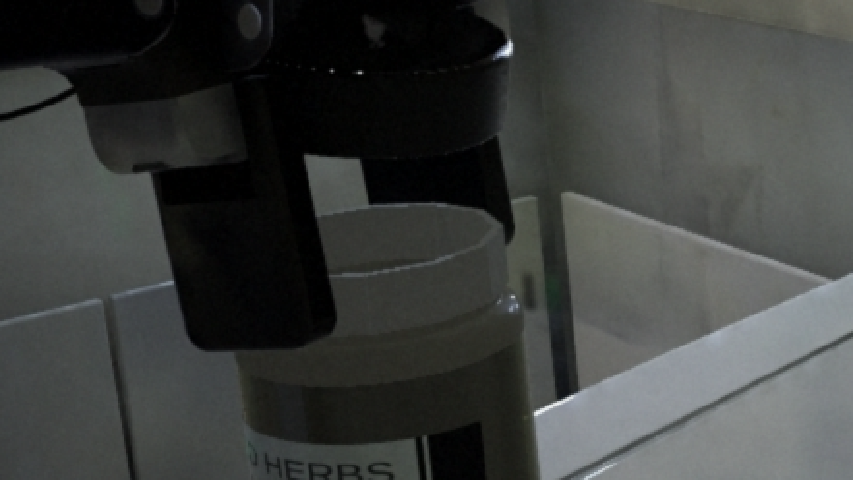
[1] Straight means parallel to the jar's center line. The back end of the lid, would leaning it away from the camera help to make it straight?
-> Yes
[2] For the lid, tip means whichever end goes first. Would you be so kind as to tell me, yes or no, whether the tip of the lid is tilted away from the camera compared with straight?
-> Yes
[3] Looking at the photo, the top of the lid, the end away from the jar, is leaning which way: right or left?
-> right
